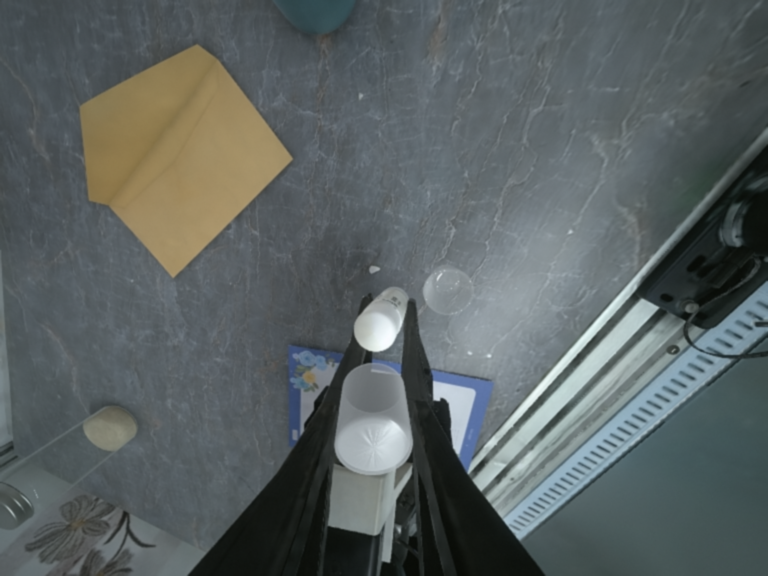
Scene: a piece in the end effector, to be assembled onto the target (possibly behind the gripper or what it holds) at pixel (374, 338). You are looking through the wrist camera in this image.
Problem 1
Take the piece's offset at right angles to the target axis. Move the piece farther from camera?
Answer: No
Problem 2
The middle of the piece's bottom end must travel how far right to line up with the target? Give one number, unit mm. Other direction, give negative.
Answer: -7.4
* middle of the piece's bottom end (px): [373, 389]
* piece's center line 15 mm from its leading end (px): [373, 417]
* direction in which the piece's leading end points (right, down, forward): [-0.04, -0.32, 0.95]
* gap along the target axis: 33.1 mm
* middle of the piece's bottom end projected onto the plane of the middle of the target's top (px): [385, 347]
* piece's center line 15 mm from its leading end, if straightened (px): [365, 416]
